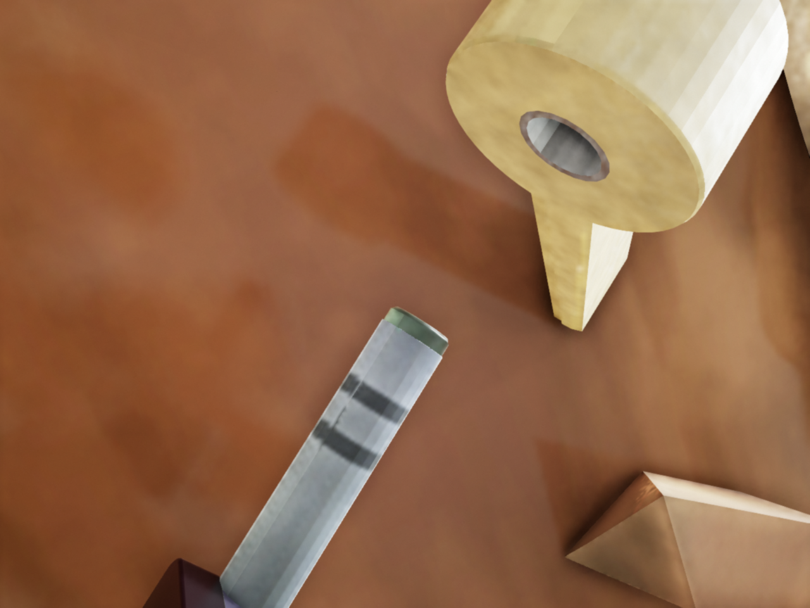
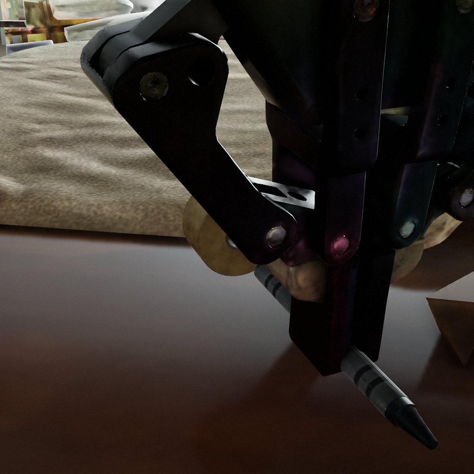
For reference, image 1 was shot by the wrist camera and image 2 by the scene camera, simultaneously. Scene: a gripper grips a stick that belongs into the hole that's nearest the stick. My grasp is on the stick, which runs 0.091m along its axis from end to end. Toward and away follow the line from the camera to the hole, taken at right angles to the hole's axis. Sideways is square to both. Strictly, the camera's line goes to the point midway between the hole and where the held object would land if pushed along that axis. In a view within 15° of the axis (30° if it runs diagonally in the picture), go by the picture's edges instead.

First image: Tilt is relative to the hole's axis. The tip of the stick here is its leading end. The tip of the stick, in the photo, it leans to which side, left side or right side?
left

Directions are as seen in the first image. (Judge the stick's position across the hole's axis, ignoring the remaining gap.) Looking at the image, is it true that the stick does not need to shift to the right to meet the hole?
No

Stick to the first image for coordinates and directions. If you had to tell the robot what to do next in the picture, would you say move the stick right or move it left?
I'd say move it right.

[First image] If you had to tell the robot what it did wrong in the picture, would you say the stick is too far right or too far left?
I'd say it's too far left.

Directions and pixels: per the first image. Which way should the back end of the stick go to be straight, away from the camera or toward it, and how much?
Toward the camera, 4.3 degrees.
